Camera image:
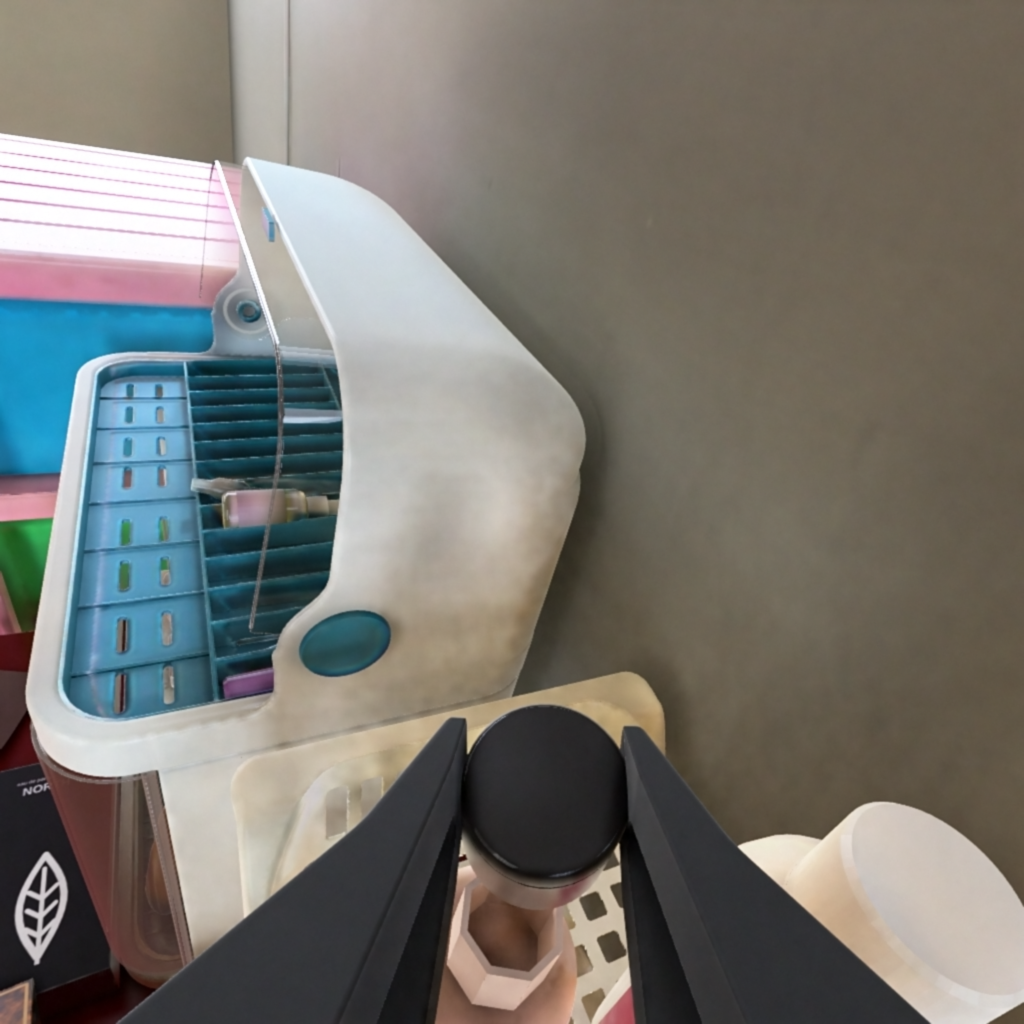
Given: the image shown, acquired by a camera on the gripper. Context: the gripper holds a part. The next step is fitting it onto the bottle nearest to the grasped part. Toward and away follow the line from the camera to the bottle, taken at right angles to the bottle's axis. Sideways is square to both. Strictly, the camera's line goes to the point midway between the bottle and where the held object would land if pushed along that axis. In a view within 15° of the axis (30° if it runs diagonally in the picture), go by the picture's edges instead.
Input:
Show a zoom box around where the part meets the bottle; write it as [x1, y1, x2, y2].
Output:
[290, 614, 700, 1024]
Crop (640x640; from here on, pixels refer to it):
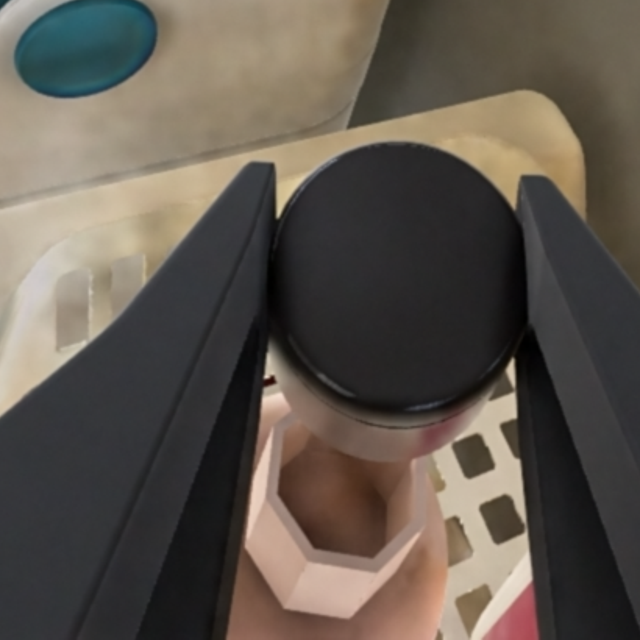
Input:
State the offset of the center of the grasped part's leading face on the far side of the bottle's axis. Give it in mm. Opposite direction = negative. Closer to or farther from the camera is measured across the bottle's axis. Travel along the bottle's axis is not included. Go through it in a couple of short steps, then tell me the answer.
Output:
Lower end at [385, 325], bottle at [348, 473]
Gap along the axis ≈ 28.7 mm
Pushed straight on, it lands at [333, 438]
Its miss has a component of 20.6 px further from the camera
Scale that way ≈ 8.09 px/mm
Offset = 20.6 / 8.09 = 2.5 mm
Final answer: +2.5
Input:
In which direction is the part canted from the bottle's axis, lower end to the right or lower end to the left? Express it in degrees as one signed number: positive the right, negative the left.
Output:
+5
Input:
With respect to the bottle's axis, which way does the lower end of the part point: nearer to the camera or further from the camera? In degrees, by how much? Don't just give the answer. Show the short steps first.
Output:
Lower end at [385, 325]
10 mm back along its center line: [387, 296]
If it were straight, that would be at [407, 277]
The difference has a component of 24.2 px nearer to the camera
At about 8.45 px/mm, that's 24.2 / 8.45 = 2.9 mm
Its rear end leans asin(2.9 / 10) = 17° that way, so its lower end points further from the camera
Final answer: further, 17 degrees
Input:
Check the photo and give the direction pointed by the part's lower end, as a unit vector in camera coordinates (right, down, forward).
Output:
[0.01, 0.66, 0.75]
